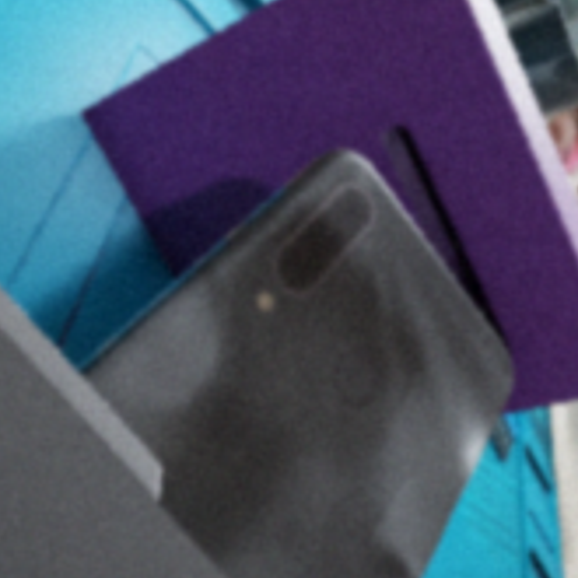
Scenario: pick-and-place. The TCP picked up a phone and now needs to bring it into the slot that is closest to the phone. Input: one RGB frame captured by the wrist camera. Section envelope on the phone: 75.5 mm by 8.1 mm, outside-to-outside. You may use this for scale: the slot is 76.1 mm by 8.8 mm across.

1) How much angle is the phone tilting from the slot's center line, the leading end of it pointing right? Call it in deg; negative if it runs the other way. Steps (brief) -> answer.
Leading end at (431, 260)
50 mm back along its center line: (323, 408)
If it were straight, that would be at (355, 373)
The difference has a component of 39.4 px left
At about 4.94 px/mm, that's 39.4 / 4.94 = 8.0 mm
Its tail end leans asin(8.0 / 50) = 9° that way, so its leading end points right
So: +9

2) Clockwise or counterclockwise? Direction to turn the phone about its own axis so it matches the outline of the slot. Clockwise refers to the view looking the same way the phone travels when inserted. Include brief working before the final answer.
Across its leading end, its midline runs from (352, 153) to (504, 358)
Matched to the slot, that would run from (366, 147) to (490, 360)
So it's rolled about 8° counterclockwise
So: Clockwise

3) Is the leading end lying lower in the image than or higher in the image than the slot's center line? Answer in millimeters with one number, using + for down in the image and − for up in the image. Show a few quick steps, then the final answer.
Leading end at (431, 260), slot at (448, 249)
Gap along the axis ≈ 23.6 mm
Pushed straight in, it lands at (455, 224)
Its miss has a component of 25.6 px up in the image
Scale that way ≈ 3.24 px/mm
Offset = 25.6 / 3.24 = 7.9 mm
So: -7.9

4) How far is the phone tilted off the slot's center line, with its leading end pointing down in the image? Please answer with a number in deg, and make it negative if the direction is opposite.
-13
